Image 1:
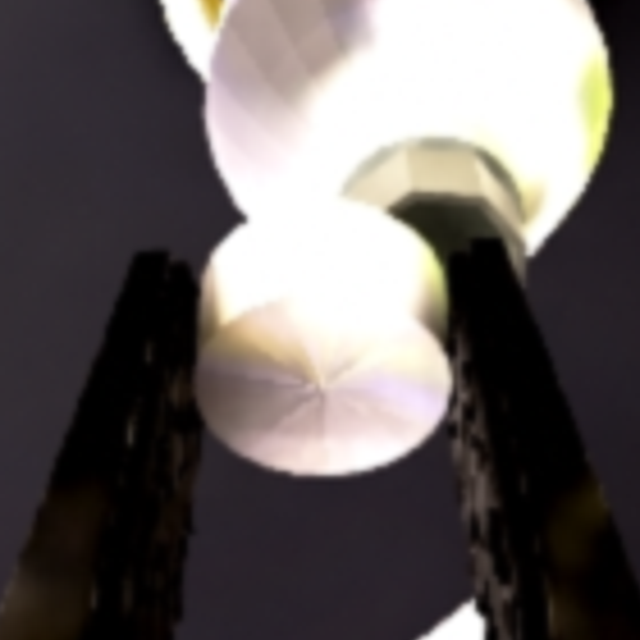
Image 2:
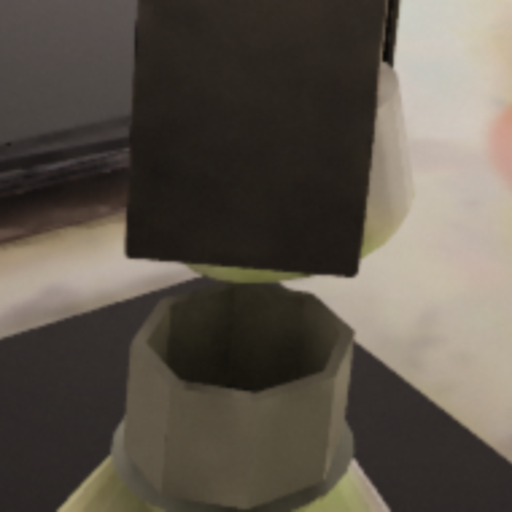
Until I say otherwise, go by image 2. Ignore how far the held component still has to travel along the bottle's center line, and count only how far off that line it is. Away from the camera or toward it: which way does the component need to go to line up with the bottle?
toward
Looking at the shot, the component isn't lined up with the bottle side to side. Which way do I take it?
Left
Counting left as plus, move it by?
4 mm
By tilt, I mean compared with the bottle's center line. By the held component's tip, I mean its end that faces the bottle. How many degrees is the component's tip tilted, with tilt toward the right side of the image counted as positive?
12°
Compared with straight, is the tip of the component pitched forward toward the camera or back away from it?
The tip is pitched forward toward the camera.
